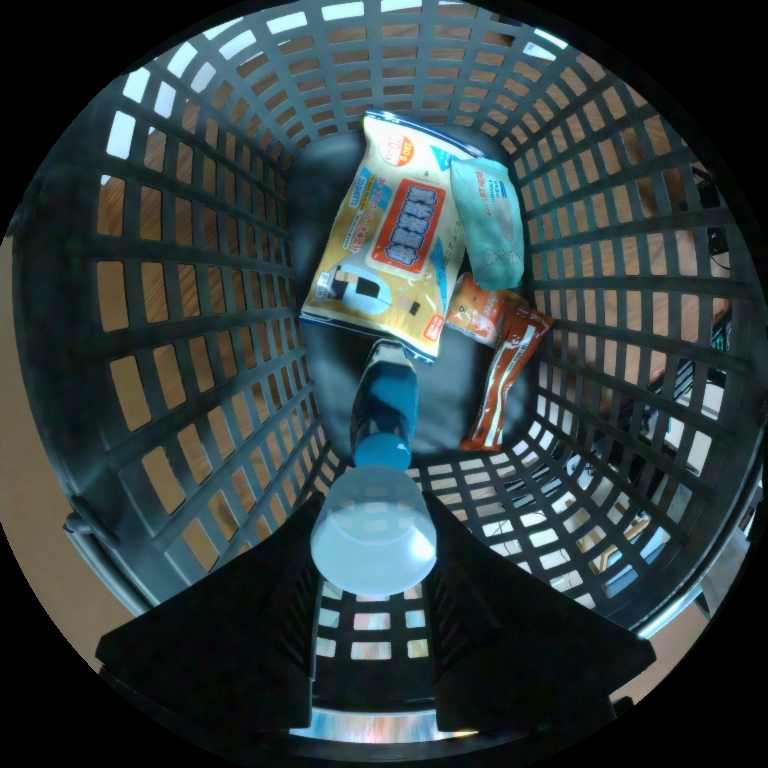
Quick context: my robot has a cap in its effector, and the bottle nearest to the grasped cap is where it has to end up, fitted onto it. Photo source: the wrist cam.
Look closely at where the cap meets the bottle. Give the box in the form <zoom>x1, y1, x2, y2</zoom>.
<zoom>270, 390, 520, 640</zoom>
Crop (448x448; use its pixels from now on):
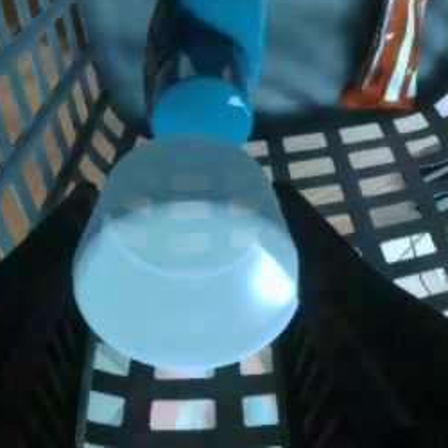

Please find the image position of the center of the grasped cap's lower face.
[188, 211]

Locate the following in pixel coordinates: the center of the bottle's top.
[202, 124]

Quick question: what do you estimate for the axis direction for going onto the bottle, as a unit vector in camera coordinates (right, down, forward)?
[0.00, -0.28, 0.96]

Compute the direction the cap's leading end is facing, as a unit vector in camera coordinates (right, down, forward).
[-0.02, -0.05, 1.00]

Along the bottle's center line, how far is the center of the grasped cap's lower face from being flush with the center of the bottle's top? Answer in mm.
35.4 mm

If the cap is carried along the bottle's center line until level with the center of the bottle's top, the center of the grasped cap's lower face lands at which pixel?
[192, 117]

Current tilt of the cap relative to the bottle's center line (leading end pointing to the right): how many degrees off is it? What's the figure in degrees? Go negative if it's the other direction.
-1

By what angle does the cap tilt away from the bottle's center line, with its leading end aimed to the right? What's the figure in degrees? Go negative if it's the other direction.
-1

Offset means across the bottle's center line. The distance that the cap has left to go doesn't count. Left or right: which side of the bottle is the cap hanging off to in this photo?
left

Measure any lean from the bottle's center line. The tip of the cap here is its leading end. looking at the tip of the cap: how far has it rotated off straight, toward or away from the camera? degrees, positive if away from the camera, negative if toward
+13°

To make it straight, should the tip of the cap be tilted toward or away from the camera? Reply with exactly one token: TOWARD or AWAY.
TOWARD

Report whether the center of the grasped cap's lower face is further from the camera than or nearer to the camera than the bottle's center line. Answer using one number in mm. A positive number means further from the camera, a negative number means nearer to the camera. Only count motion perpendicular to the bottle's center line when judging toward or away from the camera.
-1.8

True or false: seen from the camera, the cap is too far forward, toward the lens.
True
